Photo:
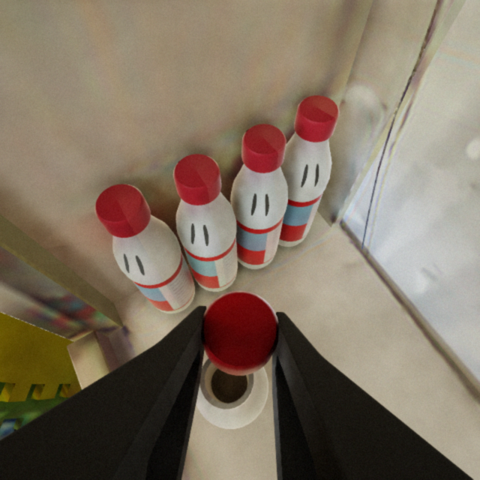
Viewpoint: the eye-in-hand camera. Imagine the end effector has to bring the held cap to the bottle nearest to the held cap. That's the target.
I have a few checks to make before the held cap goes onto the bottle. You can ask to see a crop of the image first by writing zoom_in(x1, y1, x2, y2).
zoom_in(160, 260, 340, 440)
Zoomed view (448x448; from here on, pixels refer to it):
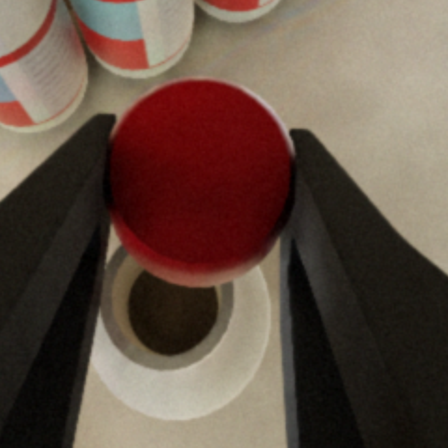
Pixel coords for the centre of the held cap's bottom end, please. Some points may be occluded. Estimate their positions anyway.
(198, 189)
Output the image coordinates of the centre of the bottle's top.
(166, 294)
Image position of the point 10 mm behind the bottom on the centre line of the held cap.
(199, 175)
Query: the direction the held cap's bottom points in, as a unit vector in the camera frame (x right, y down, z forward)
[-0.02, 0.45, 0.89]
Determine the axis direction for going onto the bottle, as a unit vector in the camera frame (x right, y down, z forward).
[0.00, 0.45, 0.89]
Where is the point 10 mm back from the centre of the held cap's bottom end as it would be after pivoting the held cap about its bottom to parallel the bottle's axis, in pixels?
(198, 175)
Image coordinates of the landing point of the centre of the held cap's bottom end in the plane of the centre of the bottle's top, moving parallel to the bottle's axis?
(199, 215)
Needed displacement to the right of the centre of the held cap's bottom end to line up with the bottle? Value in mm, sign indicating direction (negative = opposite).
-5.1
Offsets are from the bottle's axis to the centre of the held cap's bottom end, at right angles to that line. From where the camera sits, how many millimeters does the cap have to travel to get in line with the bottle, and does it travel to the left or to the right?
5.1 mm, to the left
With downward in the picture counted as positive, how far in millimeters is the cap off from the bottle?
-12.0 mm
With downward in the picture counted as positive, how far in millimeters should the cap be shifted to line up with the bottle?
+12.0 mm
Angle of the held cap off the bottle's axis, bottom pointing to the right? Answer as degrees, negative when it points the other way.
-1
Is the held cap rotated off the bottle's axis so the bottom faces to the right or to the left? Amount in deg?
Left, 1 degree
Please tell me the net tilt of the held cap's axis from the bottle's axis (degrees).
1 degree
